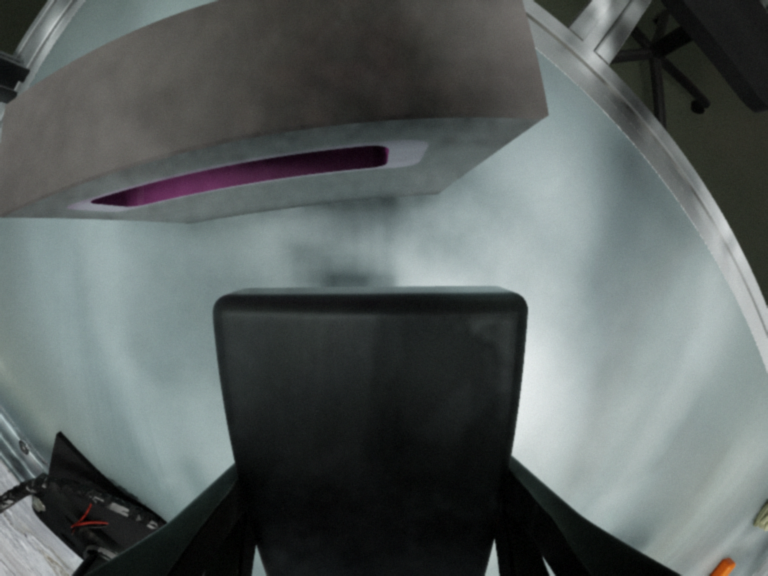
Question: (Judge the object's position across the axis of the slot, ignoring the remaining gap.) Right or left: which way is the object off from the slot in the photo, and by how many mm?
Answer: Right, 29 mm

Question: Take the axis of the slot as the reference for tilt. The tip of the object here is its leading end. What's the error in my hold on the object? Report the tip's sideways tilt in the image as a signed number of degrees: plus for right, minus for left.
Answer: 5°

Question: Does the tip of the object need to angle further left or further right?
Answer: Further left
